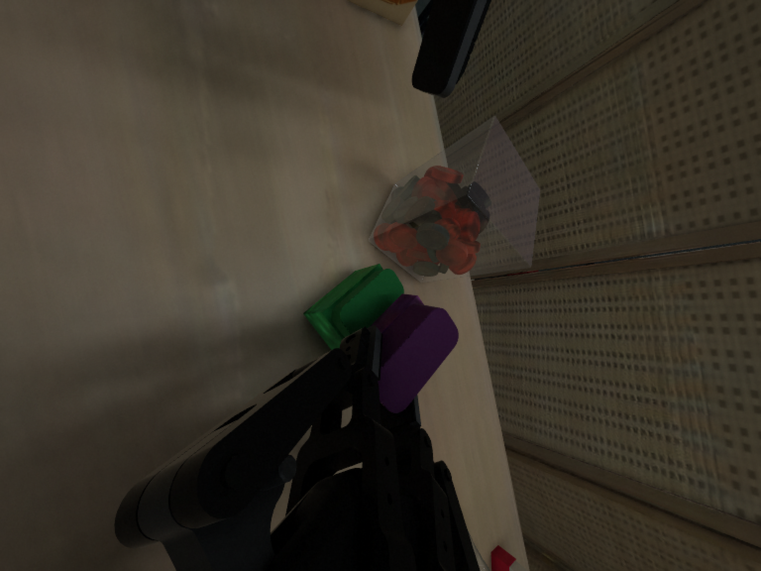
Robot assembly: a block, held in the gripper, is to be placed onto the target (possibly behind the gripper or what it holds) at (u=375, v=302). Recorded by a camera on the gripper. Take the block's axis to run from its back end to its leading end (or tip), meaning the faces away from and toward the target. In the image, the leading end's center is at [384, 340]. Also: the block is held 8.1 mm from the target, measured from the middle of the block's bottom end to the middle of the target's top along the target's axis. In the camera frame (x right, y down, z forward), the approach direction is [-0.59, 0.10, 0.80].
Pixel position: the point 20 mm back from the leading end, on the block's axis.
[400, 348]
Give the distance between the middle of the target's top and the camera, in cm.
17.4 cm
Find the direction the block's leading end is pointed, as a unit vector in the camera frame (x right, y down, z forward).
[-0.48, -0.04, 0.88]
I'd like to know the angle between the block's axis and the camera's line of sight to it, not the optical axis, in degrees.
32.7
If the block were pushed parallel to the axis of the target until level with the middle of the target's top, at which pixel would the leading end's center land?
[376, 339]
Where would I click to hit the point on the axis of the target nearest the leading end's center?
[382, 301]
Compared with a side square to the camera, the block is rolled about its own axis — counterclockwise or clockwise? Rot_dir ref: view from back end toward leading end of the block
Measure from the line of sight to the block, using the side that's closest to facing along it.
Clockwise
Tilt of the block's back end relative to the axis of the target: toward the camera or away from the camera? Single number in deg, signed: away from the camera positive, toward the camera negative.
-7.3
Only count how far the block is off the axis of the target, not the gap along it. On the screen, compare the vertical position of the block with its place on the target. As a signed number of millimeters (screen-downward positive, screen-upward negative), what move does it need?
-26.3 mm
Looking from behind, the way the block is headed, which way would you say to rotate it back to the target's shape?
Clockwise.
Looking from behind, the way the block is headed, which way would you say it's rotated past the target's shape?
Counterclockwise.
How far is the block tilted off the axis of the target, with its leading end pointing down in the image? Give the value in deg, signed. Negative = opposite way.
-8.9
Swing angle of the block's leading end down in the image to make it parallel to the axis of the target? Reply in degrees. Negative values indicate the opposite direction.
+8.9
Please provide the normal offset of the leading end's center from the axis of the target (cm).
2.64
